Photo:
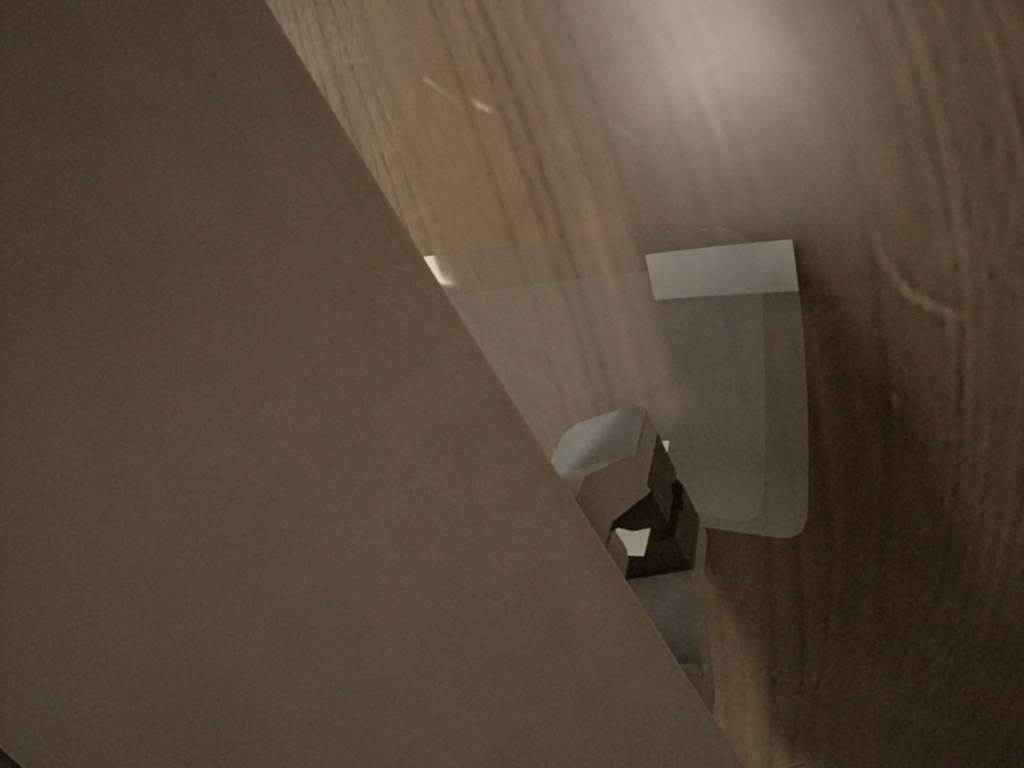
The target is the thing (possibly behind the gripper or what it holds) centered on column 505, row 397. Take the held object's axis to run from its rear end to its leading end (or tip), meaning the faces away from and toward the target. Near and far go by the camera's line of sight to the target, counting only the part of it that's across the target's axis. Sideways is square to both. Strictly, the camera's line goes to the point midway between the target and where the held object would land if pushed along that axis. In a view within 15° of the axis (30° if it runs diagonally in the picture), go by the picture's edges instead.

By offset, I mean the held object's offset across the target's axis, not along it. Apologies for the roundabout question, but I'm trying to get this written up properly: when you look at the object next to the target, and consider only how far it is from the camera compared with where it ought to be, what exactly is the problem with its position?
It's too far from the camera

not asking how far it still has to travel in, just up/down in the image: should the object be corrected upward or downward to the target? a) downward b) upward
a

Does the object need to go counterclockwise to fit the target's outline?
Yes

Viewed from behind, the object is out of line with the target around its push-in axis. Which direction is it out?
Clockwise
